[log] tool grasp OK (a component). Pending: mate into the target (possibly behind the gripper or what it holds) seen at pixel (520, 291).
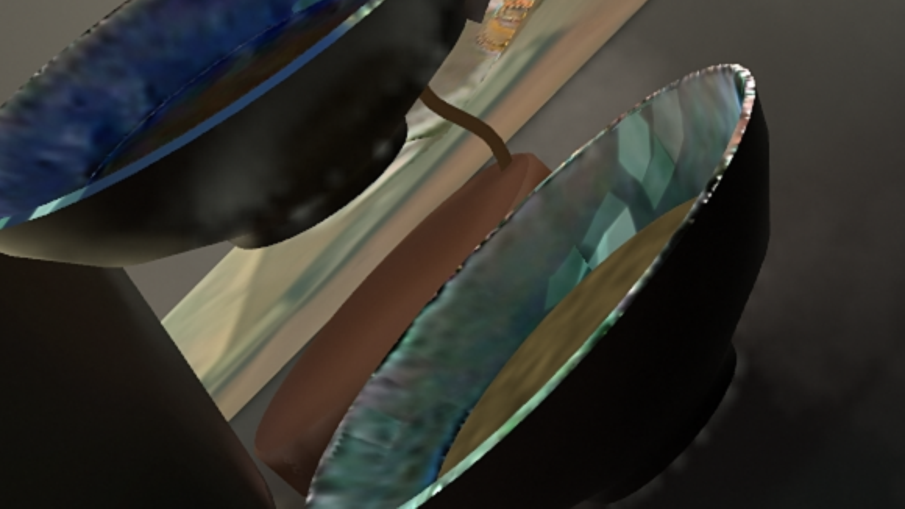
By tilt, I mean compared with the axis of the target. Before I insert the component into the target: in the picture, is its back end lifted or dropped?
Lifted
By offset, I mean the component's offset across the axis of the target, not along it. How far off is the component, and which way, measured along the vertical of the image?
7.5 mm toward the bottom
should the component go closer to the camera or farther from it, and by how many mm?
closer to the camera, 13.4 mm
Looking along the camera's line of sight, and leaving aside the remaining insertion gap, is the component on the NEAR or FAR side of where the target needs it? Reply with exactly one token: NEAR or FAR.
FAR
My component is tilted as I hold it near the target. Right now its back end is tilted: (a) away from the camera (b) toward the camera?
b
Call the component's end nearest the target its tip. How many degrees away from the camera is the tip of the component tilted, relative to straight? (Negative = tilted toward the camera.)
13°
